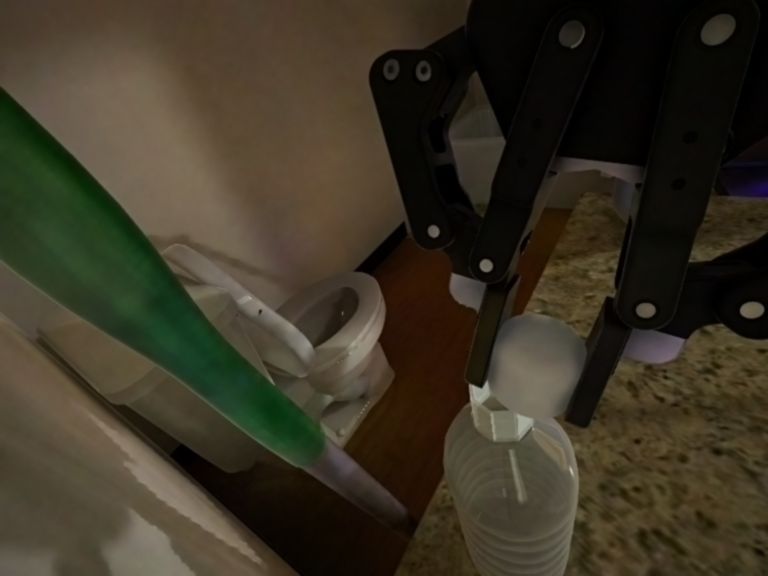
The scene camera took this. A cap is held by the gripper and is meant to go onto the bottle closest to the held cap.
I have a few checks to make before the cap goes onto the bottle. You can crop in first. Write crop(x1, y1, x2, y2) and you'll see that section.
crop(430, 320, 630, 520)
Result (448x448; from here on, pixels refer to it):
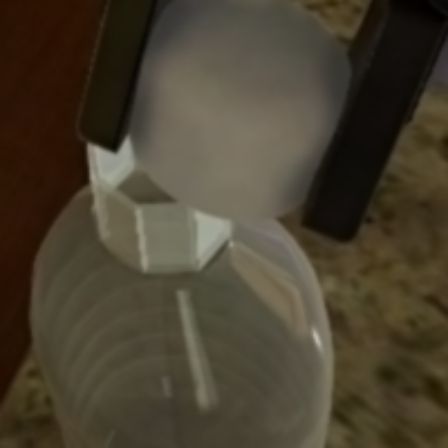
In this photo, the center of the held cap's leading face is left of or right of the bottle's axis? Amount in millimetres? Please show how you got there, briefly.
Lower end at [221, 138], bottle at [154, 152]
Gap along the axis ≈ 5.2 mm
Pushed straight on, it lands at [222, 158]
Its miss has a component of 66.9 px right
Scale that way ≈ 6.5 px/mm
Offset = 66.9 / 6.5 = 10.3 mm
Final answer: Right, 10.3 mm
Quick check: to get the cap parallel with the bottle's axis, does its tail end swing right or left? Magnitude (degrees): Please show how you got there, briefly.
Lower end at [221, 138]
20 mm back along its center line: [248, 55]
If it were straight, that would be at [219, 51]
The difference has a component of 28.1 px right
At about 7.59 px/mm, that's 28.1 / 7.59 = 3.7 mm
Its tail end leans asin(3.7 / 20) = 11° that way, so its lower end points left
Final answer: Left, 11°
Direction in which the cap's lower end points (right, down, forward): [0.07, 0.75, 0.65]
